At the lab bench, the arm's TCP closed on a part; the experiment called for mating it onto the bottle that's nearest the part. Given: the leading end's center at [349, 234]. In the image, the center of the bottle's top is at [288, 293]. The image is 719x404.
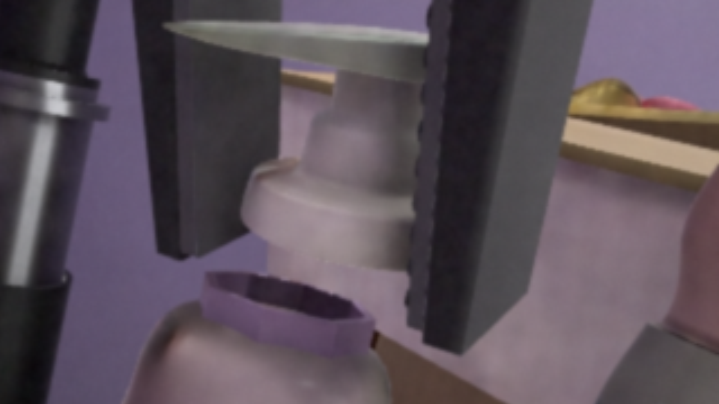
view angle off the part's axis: 73°

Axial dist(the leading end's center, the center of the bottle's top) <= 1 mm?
no
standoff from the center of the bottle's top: 11.6 mm
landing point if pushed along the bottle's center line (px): [329, 312]
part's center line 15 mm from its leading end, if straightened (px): [376, 129]

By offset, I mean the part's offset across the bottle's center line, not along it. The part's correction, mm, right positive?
-6.4 mm

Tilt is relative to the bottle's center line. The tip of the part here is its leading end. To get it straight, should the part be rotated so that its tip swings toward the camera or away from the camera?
Toward the camera

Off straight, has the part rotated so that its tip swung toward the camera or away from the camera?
Away from the camera

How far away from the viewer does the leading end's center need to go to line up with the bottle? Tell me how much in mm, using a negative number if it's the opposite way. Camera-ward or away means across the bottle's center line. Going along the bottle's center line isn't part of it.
5.0

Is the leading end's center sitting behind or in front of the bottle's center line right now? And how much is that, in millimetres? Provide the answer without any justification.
in front, 5.0 mm
